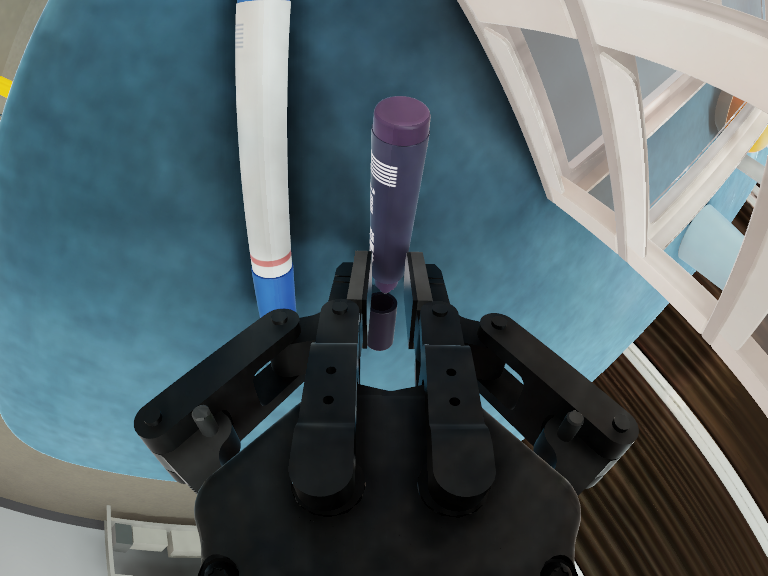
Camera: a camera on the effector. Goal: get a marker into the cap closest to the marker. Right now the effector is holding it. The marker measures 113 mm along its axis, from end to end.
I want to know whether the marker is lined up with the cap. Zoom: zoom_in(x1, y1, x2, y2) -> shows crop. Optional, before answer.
zoom_in(330, 220, 430, 320)
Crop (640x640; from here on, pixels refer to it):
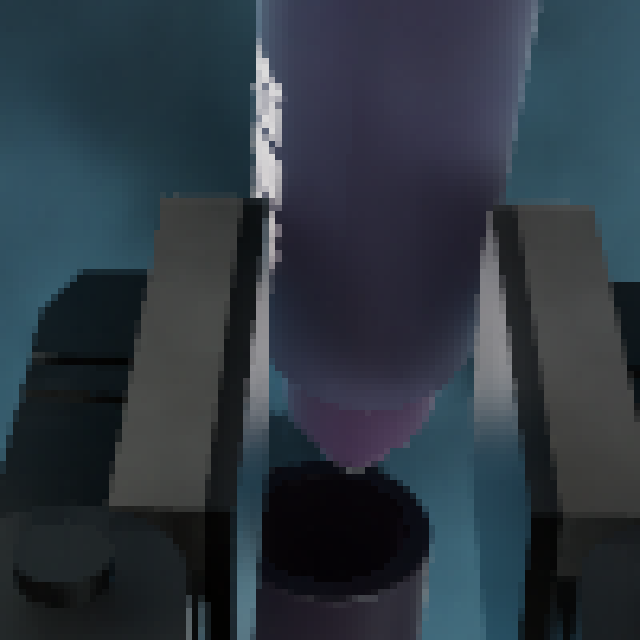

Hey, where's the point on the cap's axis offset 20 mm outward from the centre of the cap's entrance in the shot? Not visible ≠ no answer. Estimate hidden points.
[340, 342]

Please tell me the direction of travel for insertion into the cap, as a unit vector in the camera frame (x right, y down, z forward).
[-0.05, 0.75, 0.65]

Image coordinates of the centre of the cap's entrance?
[329, 526]

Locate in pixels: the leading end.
[352, 464]

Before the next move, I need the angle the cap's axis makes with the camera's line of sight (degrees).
47°

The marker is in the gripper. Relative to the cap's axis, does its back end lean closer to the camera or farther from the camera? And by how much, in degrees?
Closer, 22°

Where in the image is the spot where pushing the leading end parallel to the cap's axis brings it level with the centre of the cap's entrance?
[347, 530]

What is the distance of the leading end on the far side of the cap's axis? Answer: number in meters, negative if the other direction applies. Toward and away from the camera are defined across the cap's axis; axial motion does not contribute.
0.000

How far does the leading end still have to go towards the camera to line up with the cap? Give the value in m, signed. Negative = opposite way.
0.000

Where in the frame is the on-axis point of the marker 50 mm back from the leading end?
[385, 120]

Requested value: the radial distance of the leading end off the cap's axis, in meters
0.002 m
